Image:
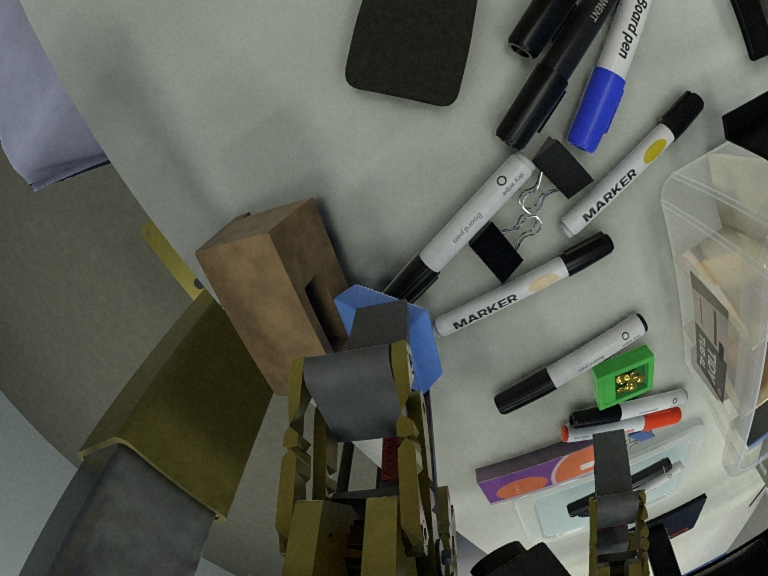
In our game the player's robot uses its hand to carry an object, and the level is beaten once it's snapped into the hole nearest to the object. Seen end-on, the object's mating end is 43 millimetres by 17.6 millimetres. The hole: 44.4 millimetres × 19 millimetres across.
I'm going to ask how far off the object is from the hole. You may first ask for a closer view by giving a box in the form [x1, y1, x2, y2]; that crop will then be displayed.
[240, 230, 450, 440]
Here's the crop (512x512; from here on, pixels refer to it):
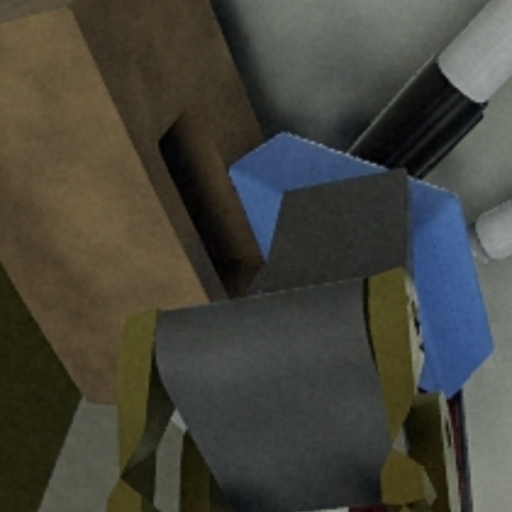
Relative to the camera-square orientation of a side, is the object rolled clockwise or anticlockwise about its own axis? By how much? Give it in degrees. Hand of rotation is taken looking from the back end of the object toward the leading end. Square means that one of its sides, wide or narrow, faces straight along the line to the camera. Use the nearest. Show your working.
Across its leading end, its midline runs from x=255, y=243 to x=308, y=203
Square to the camera, that would run from x=266, y=255 to x=297, y=190
So it's rolled about 35° clockwise
Final answer: 35° clockwise
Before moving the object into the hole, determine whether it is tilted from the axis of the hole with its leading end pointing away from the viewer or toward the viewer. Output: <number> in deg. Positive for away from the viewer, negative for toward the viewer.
24
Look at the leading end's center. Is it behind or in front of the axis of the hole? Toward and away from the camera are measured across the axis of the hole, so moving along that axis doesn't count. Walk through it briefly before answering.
Leading end at x=282, y=223, hole at x=214, y=206
Gap along the axis ≈ 6.5 mm
Pushed straight in, it lands at x=257, y=225
Its miss has a component of 41.2 px away from the viewer
Scale that way ≈ 2.29 px/mm
Offset = 41.2 / 2.29 = 18.0 mm
Final answer: behind
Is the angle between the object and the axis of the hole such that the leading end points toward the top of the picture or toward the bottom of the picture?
up
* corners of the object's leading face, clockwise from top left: x=224, y=167, x=281, y=127, x=333, y=271, x=283, y=311
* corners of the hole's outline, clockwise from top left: x=194, y=97, x=265, y=258, x=235, y=311, x=155, y=144
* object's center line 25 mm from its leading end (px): x=354, y=257
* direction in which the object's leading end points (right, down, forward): [-0.66, -0.23, 0.71]
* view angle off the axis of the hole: 58°
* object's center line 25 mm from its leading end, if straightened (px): x=382, y=214
